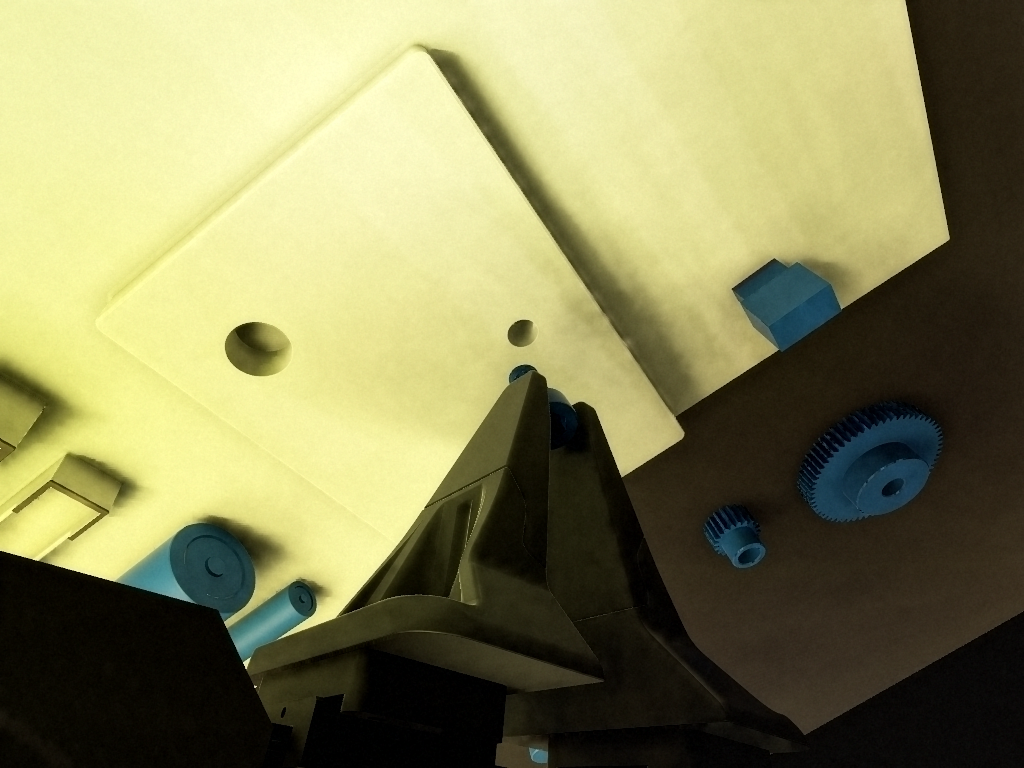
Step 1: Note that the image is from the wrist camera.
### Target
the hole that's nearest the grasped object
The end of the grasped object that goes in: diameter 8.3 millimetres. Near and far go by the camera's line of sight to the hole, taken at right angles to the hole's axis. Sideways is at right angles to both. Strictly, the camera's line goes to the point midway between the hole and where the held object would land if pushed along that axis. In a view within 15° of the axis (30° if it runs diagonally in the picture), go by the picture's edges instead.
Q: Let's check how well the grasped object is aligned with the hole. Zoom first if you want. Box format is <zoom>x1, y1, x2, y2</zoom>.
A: <zoom>460, 300, 570, 410</zoom>
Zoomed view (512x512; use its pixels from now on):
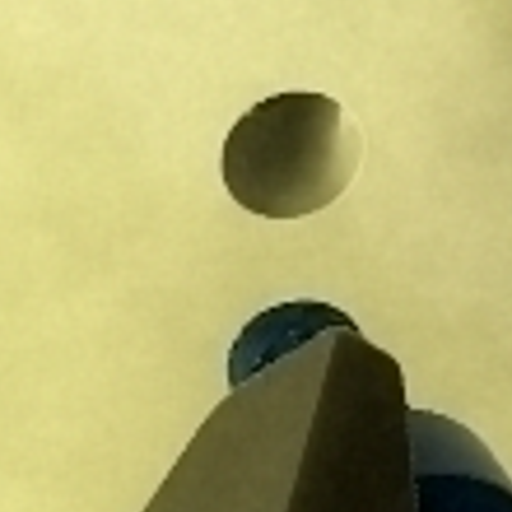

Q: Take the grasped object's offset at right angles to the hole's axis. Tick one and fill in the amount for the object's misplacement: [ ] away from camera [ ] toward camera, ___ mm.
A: Away from camera, 2 mm

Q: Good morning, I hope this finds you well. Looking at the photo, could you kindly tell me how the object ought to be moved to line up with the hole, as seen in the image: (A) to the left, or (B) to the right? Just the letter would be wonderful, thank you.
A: B

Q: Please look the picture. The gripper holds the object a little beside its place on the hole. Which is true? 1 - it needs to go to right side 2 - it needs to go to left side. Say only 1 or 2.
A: 1

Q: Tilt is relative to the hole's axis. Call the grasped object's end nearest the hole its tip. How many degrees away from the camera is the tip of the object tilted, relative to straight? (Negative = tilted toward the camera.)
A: 8°

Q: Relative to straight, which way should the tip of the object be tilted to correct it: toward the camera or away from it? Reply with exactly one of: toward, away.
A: toward

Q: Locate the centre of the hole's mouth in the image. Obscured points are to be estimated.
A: (293, 156)

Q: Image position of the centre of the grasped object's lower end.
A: (294, 360)

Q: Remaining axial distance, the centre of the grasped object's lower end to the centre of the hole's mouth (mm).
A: 18 mm

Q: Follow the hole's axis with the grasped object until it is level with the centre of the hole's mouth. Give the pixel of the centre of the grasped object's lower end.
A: (232, 210)

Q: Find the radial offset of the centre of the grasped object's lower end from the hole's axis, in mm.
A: 5
